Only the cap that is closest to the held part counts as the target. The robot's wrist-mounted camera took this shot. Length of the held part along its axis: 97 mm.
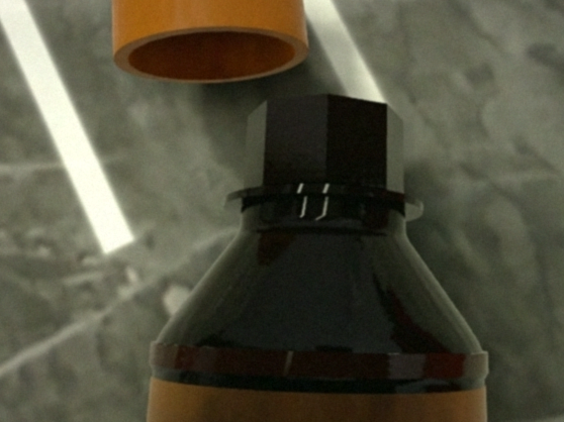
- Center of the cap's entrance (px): (213, 58)
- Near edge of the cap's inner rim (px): (203, 31)
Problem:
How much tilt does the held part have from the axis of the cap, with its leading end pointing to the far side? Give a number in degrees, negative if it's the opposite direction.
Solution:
6
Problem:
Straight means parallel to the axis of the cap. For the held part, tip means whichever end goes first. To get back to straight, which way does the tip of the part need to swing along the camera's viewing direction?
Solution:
Toward the camera
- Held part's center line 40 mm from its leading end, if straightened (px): (351, 399)
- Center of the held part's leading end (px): (325, 117)
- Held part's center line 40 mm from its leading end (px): (317, 406)
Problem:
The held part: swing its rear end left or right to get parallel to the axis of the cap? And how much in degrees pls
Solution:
Right, 7°
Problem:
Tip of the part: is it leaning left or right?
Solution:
Right.
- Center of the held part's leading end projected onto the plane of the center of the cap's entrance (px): (319, 52)
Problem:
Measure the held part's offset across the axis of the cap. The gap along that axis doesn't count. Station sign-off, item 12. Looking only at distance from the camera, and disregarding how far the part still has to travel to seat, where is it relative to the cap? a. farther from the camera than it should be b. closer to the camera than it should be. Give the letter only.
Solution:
a
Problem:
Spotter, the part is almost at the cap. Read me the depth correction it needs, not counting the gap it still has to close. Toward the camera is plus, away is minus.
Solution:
+0.8 mm
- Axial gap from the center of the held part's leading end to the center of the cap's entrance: 10.0 mm
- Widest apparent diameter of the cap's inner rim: 168 px
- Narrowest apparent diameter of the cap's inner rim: 48 px
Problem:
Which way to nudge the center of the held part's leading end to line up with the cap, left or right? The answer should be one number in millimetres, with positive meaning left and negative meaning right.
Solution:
15.8
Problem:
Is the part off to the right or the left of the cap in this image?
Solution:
The right
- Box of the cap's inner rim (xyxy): [127, 31, 294, 80]
